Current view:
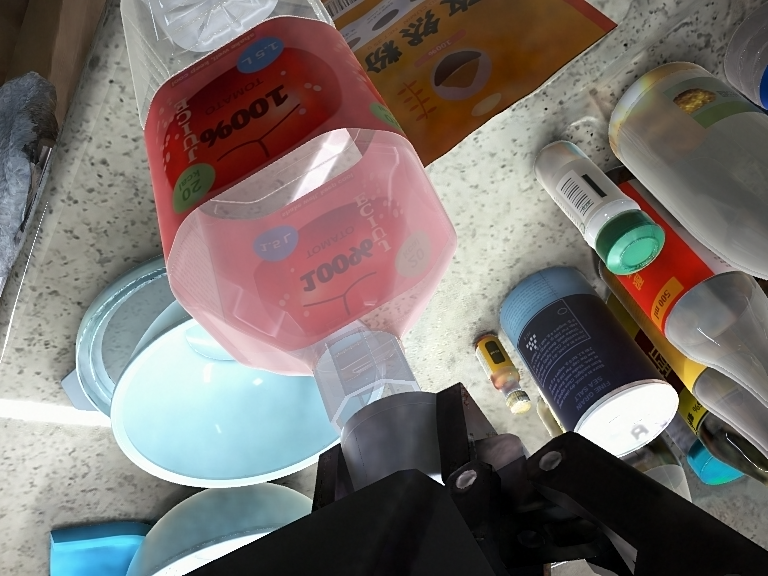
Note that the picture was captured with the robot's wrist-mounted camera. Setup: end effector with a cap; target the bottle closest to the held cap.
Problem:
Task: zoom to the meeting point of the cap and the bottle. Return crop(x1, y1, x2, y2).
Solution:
crop(250, 290, 460, 500)
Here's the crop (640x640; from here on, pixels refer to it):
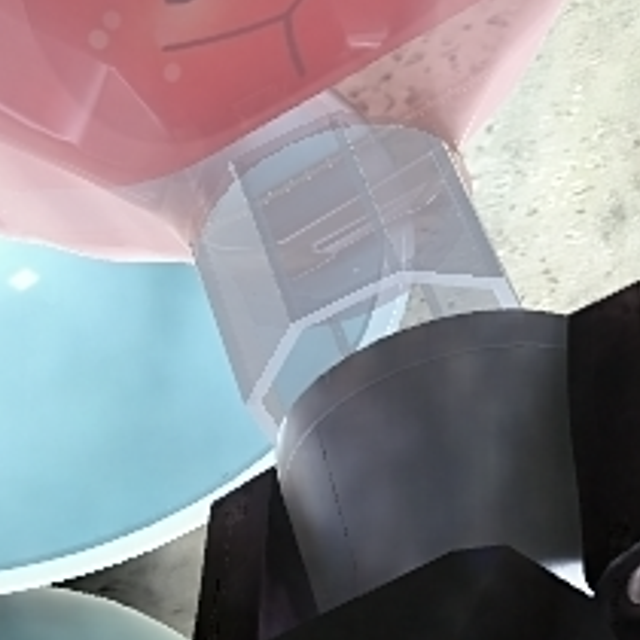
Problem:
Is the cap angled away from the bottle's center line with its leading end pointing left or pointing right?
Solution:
Right
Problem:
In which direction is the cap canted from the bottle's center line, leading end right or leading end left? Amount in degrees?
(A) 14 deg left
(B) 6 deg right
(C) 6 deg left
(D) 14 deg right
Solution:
B
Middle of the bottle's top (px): (393, 373)
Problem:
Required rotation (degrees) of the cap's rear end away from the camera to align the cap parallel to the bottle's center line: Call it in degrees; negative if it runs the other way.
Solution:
-3
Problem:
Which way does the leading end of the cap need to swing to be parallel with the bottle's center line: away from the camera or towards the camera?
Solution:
Away
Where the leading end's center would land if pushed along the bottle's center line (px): (438, 379)
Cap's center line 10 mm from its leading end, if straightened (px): (491, 508)
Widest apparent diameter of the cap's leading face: 367 px
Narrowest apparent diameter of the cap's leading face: 197 px
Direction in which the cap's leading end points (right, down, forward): [-0.22, -0.71, 0.67]
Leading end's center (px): (454, 419)
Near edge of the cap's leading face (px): (415, 321)
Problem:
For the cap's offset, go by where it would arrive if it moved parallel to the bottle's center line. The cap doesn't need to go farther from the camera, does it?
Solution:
No, it doesn't.
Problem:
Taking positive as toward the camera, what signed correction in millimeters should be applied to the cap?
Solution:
+3 mm
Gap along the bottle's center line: 5 mm
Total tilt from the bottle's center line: 7 deg
